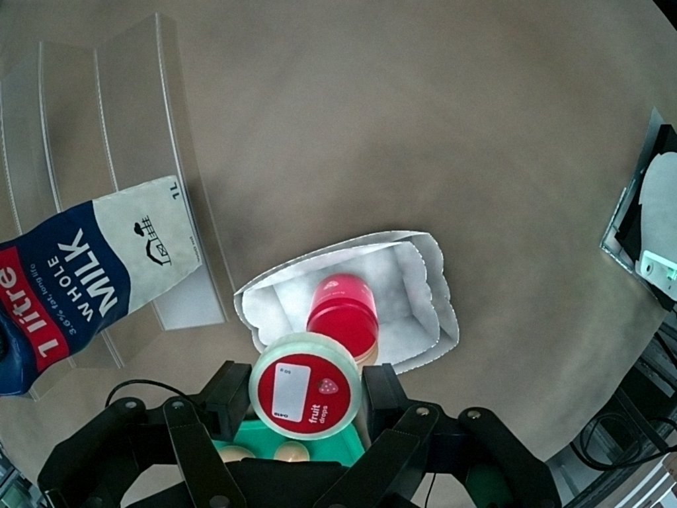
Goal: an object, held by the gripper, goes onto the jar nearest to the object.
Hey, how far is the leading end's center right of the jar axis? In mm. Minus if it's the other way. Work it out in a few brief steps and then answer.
Leading end at [306, 381], jar at [341, 352]
Gap along the axis ≈ 40.6 mm
Pushed straight on, it lands at [313, 340]
Its miss has a component of 29.6 px left
Scale that way ≈ 1.57 px/mm
Offset = 29.6 / 1.57 = 18.9 mm
Answer: -18.9
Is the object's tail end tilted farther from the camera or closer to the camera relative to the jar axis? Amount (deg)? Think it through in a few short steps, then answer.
Leading end at [306, 381]
10 mm back along its center line: [305, 389]
If it were straight, that would be at [304, 393]
The difference has a component of 3.6 px closer to the camera
At about 1.45 px/mm, that's 3.6 / 1.45 = 2.5 mm
Its tail end leans asin(2.5 / 10) = 14° that way, so its leading end points farther from the camera
Answer: closer, 14°
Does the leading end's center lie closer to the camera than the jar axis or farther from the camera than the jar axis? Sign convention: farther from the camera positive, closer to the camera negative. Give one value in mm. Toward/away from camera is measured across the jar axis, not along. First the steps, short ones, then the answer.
Leading end at [306, 381], jar at [341, 352]
Gap along the axis ≈ 40.6 mm
Pushed straight on, it lands at [313, 340]
Its miss has a component of 9.4 px closer to the camera
Scale that way ≈ 1.28 px/mm
Offset = 9.4 / 1.28 = 7.3 mm
Answer: -7.3
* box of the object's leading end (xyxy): [255, 331, 359, 423]
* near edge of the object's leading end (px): [309, 331]
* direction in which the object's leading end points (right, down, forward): [-0.03, -0.04, 1.00]
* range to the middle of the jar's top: 20.6 cm
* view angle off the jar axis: 35°
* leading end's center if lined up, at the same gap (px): [341, 394]
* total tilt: 15°
